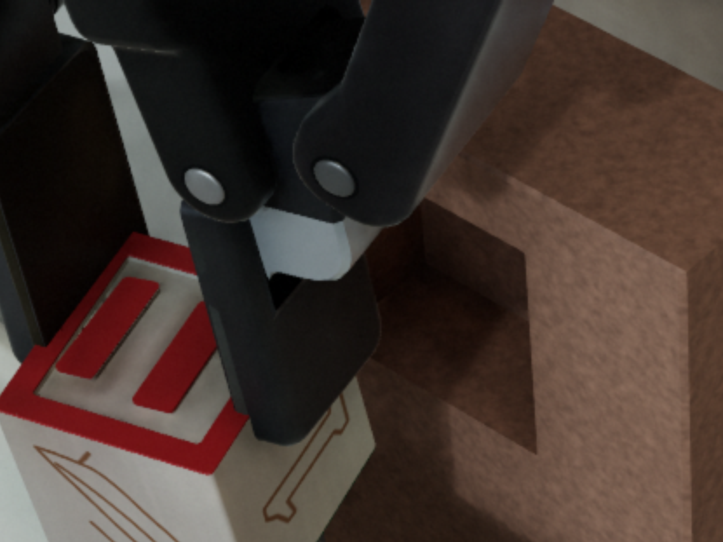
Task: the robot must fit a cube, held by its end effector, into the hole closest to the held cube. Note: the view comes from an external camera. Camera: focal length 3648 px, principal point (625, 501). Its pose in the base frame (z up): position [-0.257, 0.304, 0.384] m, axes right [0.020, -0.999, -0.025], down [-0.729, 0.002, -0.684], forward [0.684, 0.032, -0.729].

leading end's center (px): (249, 337)
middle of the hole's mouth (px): (425, 296)
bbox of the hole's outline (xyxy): [311, 134, 537, 455]
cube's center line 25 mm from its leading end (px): (149, 490)
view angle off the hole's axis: 59 degrees
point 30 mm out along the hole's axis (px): (260, 431)
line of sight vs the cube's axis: 60 degrees
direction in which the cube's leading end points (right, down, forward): [0.42, -0.75, 0.52]
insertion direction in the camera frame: [0.64, -0.57, 0.52]
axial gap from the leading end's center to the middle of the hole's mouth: 22.5 mm
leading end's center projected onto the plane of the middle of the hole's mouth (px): (373, 238)
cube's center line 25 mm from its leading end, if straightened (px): (103, 453)
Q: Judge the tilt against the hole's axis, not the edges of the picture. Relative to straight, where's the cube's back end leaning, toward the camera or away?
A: It's leaning toward the camera.
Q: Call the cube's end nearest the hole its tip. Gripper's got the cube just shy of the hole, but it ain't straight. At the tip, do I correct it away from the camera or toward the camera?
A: Toward
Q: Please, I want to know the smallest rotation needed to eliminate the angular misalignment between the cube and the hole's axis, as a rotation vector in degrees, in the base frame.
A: [4, 6, -14]
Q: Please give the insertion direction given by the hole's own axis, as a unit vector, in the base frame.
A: [0.78, -0.62, 0.00]
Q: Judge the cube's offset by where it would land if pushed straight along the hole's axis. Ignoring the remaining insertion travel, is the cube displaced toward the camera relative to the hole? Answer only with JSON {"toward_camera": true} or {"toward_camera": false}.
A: {"toward_camera": false}
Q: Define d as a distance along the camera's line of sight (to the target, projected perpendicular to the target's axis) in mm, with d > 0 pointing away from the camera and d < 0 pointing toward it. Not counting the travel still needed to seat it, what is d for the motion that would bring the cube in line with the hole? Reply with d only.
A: -0.9
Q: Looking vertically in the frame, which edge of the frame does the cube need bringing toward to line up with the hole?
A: The bottom edge
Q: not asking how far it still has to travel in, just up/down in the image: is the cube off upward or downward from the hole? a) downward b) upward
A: b
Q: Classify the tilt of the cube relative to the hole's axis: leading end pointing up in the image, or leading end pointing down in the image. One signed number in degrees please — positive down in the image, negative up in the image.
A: -16
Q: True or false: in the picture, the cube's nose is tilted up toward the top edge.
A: True
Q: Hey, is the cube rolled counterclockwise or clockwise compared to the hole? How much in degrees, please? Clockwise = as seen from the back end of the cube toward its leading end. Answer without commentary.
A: counterclockwise, 2 degrees
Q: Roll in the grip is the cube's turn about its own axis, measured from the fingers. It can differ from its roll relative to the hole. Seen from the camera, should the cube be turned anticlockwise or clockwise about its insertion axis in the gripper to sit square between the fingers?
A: Anticlockwise
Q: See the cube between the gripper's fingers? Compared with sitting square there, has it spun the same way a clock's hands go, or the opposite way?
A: It has spun the same way as a clock's hands, by 2°.
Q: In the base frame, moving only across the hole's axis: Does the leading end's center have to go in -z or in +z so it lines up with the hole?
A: -z
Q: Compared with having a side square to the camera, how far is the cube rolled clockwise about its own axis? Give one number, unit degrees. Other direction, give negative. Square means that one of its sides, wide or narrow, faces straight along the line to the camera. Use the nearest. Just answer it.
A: -32
